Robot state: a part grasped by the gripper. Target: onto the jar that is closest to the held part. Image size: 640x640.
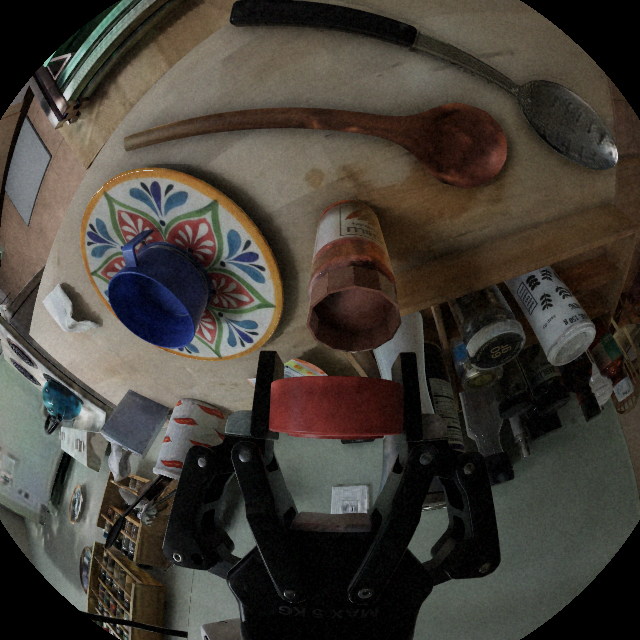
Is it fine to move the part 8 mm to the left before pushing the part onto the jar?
Not yet. That move goes the wrong way. Swing the part's rear end 20° toward the viewer, pivoting on its leading end. Move the part 8 mm to the right. Then push it straight on.
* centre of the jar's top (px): (354, 323)
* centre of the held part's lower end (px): (337, 389)
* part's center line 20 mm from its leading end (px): (335, 435)
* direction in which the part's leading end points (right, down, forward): [0.04, -0.91, 0.41]
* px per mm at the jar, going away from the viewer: 1.3
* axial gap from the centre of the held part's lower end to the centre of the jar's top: 39 mm
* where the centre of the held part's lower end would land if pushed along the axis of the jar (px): (338, 323)
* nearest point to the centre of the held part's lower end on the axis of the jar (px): (356, 389)
